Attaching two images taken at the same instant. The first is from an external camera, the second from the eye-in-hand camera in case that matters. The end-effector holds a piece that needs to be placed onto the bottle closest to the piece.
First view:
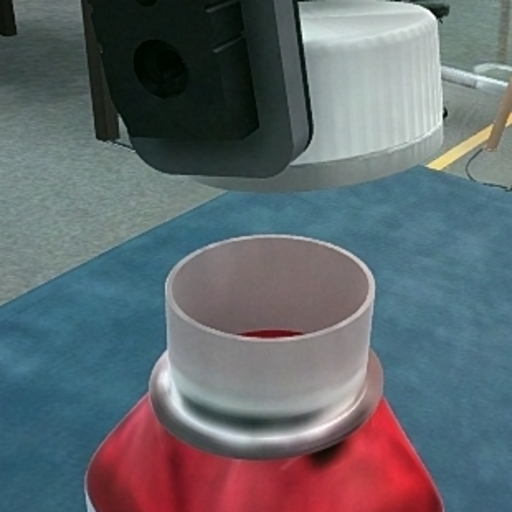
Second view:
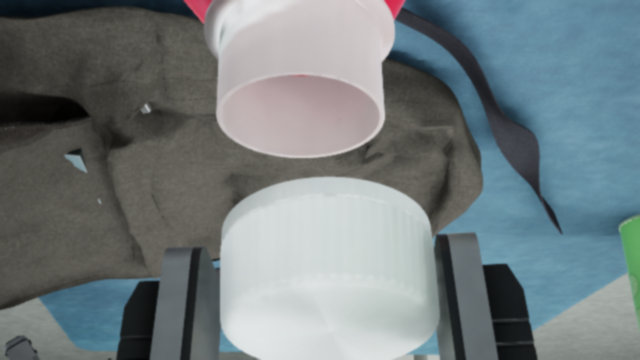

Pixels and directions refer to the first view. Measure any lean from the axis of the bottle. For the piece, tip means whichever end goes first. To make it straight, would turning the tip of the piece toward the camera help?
No
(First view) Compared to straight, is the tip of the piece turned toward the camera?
Yes
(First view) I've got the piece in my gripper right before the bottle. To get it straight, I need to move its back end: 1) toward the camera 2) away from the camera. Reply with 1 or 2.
1
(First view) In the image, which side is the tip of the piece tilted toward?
Right
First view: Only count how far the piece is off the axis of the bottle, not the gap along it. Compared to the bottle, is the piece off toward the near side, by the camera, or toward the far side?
Toward the far side, 2.5 mm.
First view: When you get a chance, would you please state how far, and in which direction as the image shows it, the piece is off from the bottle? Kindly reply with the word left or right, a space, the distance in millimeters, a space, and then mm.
right 6.0 mm
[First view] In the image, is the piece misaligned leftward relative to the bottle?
No
